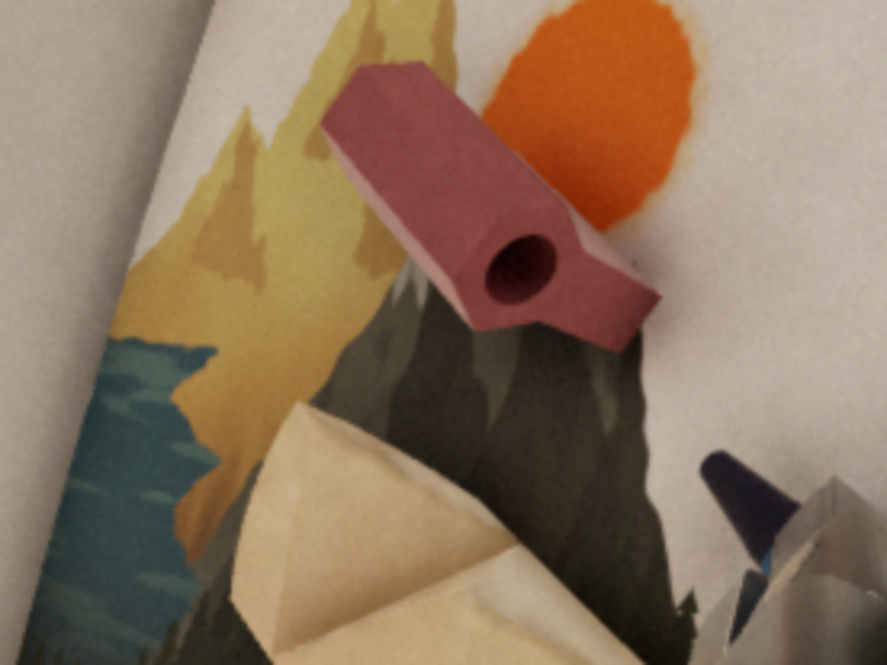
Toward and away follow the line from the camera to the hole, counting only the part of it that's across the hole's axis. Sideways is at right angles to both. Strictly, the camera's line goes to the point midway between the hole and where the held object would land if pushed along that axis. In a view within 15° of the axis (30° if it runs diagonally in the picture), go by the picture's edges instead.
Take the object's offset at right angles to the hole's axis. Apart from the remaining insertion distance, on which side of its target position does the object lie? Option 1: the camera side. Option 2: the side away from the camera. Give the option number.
2
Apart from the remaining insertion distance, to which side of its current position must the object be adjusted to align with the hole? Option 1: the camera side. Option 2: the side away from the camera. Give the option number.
1
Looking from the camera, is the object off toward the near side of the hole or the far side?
Far side
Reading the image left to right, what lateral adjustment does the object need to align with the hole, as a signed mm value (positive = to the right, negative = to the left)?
-1 mm
